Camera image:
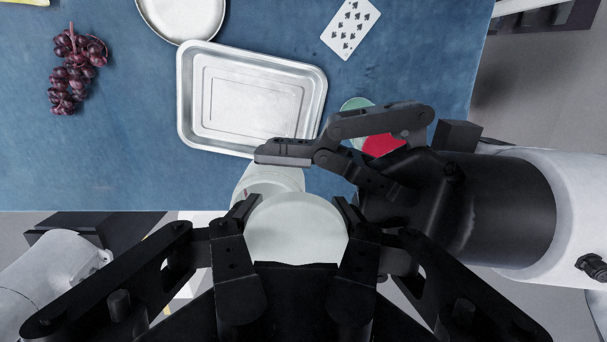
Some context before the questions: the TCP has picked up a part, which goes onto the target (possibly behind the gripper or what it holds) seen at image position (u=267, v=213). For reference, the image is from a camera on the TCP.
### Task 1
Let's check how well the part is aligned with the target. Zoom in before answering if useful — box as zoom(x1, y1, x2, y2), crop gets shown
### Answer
zoom(190, 132, 400, 342)
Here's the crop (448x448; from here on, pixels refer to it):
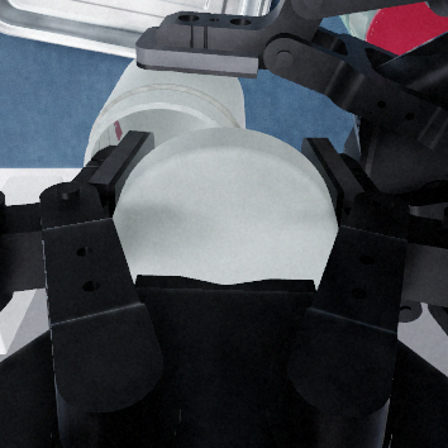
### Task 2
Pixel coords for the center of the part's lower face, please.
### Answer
[225, 221]
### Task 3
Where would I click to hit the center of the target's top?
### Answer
[163, 174]
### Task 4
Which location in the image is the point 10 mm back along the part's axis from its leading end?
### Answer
[224, 248]
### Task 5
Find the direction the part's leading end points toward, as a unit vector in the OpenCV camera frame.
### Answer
[-0.01, -0.39, 0.92]
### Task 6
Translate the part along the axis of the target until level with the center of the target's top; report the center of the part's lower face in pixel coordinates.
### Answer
[227, 175]
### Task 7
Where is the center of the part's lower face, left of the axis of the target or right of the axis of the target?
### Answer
right
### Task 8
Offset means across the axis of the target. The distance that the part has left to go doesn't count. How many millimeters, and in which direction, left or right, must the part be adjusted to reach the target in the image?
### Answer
17.9 mm, left
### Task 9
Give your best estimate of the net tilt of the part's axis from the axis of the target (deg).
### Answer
2 degrees
